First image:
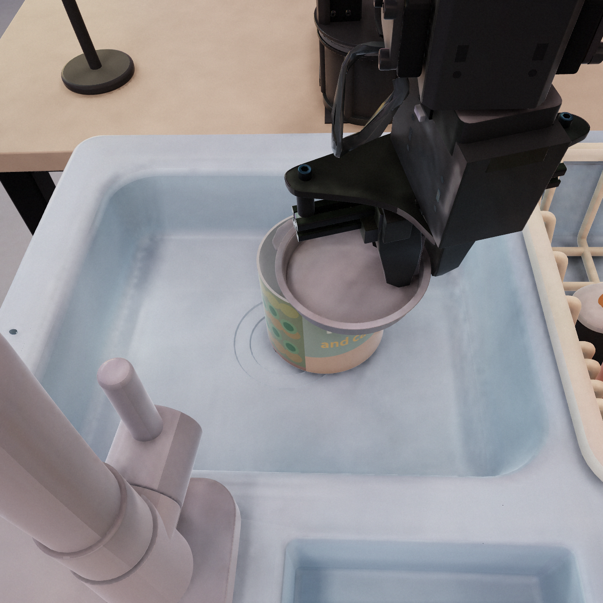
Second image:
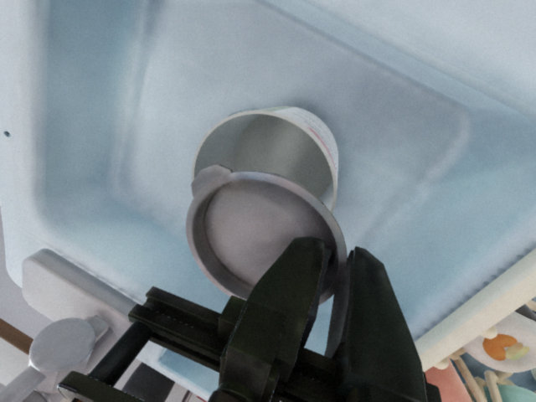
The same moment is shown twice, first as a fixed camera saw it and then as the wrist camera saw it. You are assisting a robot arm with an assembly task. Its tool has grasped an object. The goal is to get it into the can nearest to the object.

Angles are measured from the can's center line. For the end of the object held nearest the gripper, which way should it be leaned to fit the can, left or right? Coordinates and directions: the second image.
right
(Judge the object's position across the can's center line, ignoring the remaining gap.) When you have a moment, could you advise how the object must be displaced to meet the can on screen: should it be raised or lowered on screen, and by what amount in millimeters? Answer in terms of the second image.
Raised, 20 mm
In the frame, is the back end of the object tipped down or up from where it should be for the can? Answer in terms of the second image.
down
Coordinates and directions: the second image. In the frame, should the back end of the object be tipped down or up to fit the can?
up
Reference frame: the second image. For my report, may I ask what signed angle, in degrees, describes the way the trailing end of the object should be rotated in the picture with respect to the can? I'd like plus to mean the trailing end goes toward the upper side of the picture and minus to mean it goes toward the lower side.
+4°
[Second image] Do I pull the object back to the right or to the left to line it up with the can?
left
